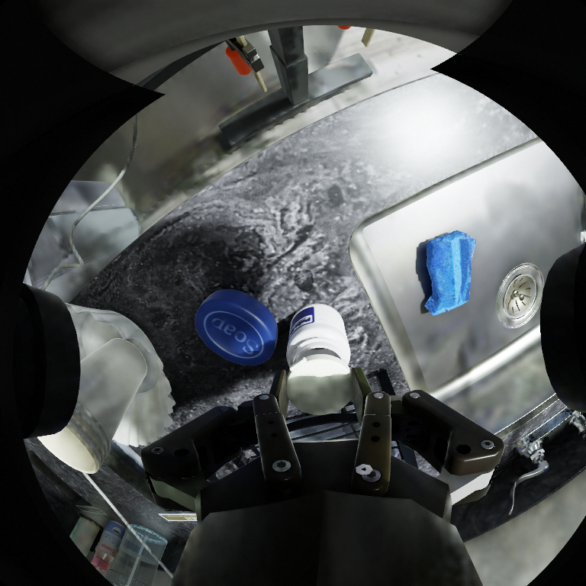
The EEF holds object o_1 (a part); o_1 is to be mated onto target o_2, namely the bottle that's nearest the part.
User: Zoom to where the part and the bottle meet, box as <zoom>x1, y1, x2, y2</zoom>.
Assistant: <zoom>290, 330, 410, 450</zoom>
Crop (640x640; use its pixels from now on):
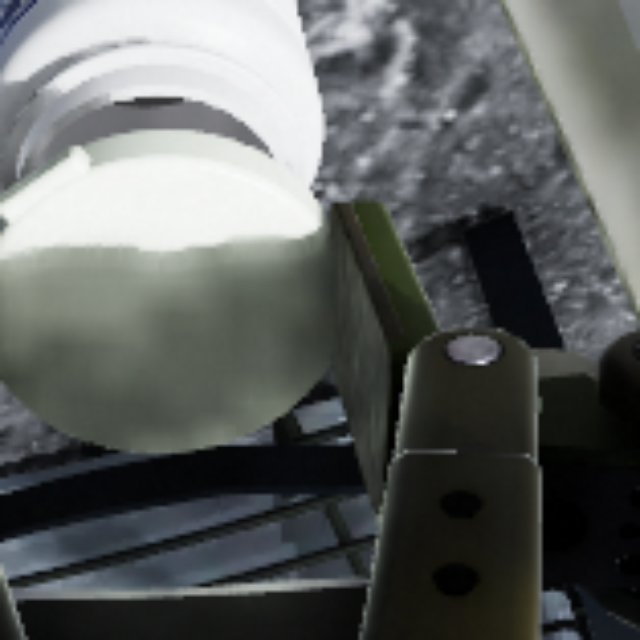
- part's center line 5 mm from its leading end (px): [162, 306]
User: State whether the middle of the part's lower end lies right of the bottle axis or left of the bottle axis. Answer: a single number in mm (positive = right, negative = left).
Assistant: 0.2
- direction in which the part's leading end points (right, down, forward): [0.07, -0.28, 0.96]
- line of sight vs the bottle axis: 35 degrees
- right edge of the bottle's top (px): [296, 194]
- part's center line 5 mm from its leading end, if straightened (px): [162, 308]
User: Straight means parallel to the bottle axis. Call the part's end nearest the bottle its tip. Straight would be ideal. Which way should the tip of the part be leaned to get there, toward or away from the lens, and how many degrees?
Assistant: Toward the lens, 4°
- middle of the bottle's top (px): [155, 204]
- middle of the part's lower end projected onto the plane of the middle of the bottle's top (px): [156, 194]
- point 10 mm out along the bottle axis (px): [157, 249]
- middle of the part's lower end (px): [161, 282]
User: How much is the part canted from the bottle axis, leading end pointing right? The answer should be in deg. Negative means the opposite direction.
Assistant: 1
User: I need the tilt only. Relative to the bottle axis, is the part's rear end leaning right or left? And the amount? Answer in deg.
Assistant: left, 1 degree
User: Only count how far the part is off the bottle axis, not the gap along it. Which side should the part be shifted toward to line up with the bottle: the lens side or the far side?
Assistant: the far side
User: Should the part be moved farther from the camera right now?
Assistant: Yes
